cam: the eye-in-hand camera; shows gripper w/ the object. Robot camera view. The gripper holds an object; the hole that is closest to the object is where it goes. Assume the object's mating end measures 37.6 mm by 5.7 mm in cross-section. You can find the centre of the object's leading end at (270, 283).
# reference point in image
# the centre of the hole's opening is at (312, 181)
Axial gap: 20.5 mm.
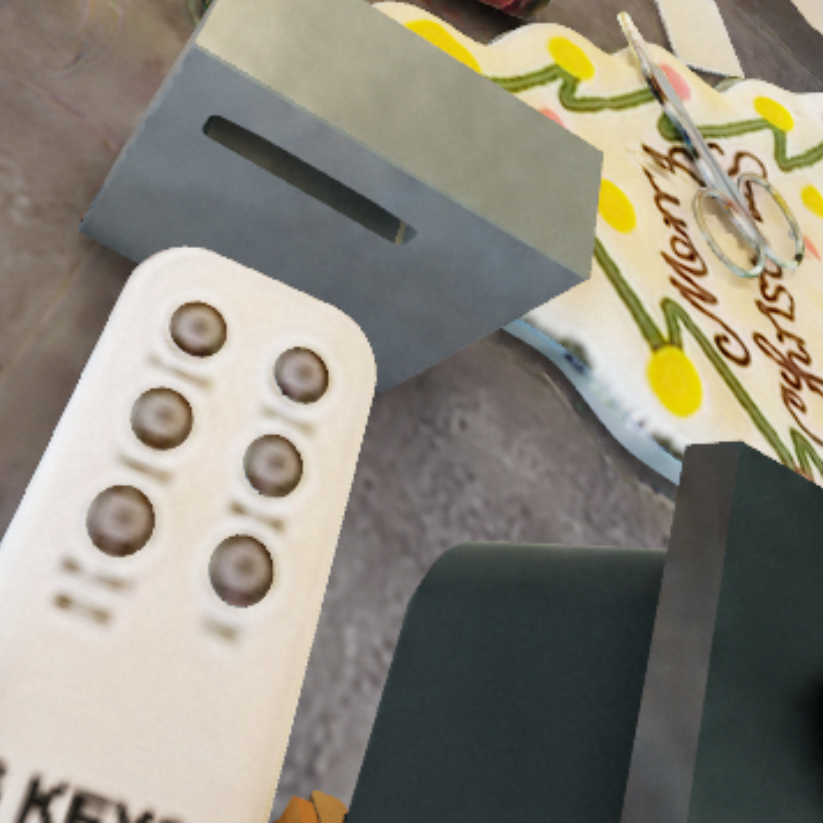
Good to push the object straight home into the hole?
Not yet. Roll the object 7 degrees clockwise, as seen from its rear end. Then push it straight in.
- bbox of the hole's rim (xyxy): [202, 115, 415, 244]
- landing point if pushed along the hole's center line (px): (309, 179)
